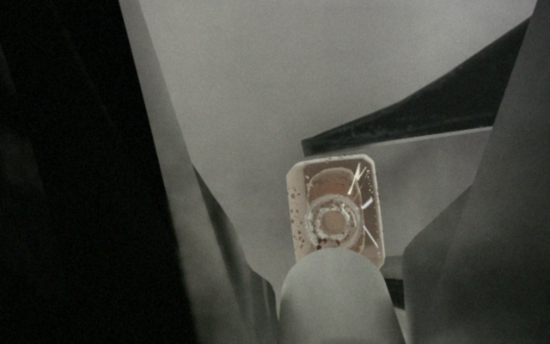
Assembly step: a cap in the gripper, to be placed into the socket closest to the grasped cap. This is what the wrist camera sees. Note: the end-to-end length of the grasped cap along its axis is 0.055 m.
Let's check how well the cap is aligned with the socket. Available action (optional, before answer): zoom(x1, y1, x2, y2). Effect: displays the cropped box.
zoom(250, 170, 380, 300)
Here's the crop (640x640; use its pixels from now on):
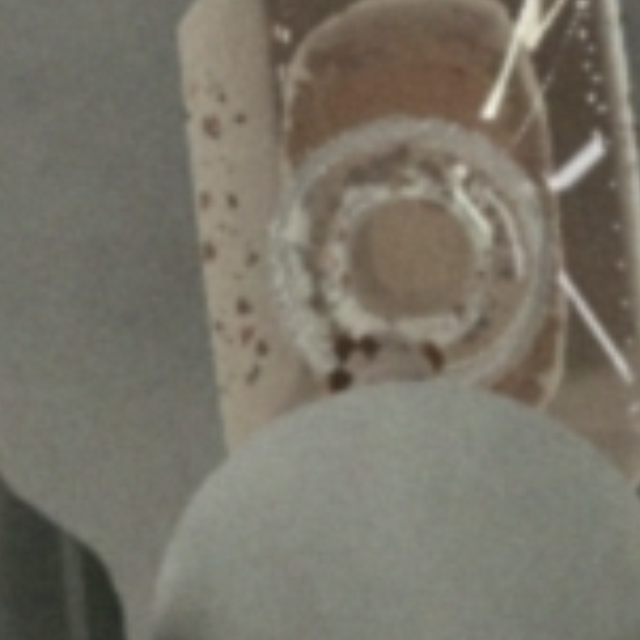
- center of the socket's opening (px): [404, 272]
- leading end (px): [382, 377]
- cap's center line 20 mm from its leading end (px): [405, 578]
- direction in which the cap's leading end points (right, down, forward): [0.04, -0.19, 0.98]

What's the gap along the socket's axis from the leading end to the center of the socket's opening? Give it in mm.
Hard to tell from nearly end-on: about 10 to 24 mm. A look from the side would settle it.
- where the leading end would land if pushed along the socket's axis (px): [415, 315]
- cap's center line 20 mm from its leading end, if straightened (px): [331, 474]

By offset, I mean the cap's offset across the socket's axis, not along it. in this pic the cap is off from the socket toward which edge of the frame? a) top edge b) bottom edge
b

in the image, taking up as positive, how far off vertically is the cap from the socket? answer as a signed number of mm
-1.7 mm

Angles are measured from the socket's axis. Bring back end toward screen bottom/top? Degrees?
Toward screen top, 9°

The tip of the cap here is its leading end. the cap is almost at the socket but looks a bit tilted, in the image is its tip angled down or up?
its tip is angled up.

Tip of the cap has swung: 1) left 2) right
1

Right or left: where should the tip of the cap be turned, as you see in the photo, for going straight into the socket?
right
